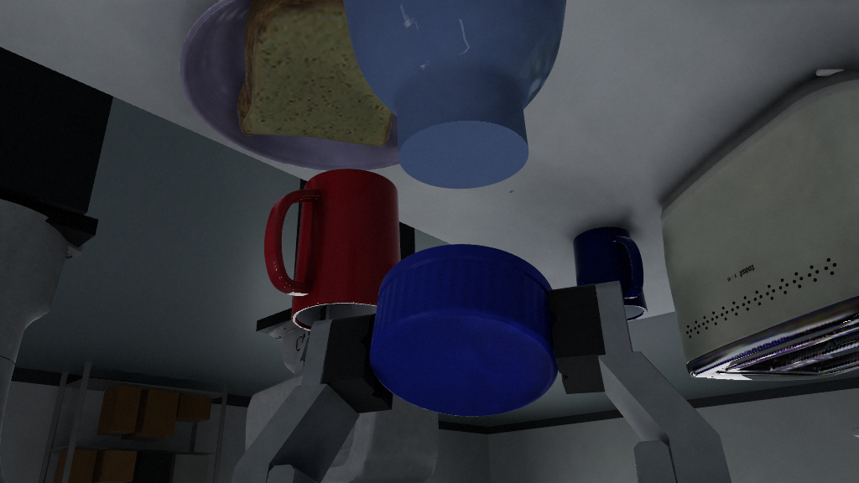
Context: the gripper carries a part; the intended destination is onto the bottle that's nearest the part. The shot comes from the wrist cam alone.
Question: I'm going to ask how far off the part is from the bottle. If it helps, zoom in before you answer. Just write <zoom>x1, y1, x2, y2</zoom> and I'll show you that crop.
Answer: <zoom>200, 0, 670, 470</zoom>
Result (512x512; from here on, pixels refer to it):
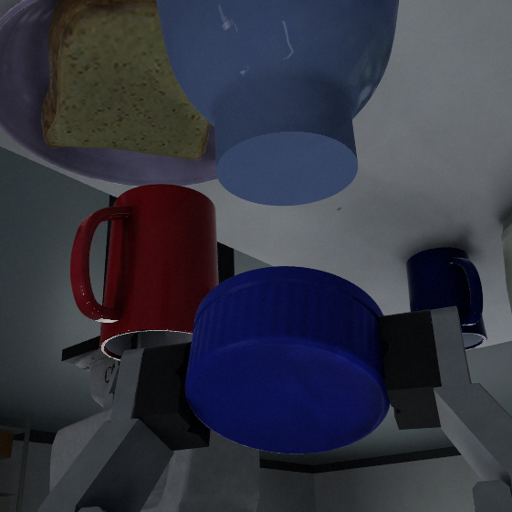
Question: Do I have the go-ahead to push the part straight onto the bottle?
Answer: Not yet. Tilt the part's tail end 5 degrees right and 22 degrees away from the camera, pivoting on its leading end. Move the part 1.6 mm right and 5.6 mm away from the camera. Then slide it straight on.
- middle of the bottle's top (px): [287, 172]
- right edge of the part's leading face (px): [386, 334]
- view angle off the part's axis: 50 degrees
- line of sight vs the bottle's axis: 58 degrees
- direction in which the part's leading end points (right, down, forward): [0.09, -0.70, 0.71]
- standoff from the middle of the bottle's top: 43.0 mm
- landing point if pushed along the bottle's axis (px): [280, 160]
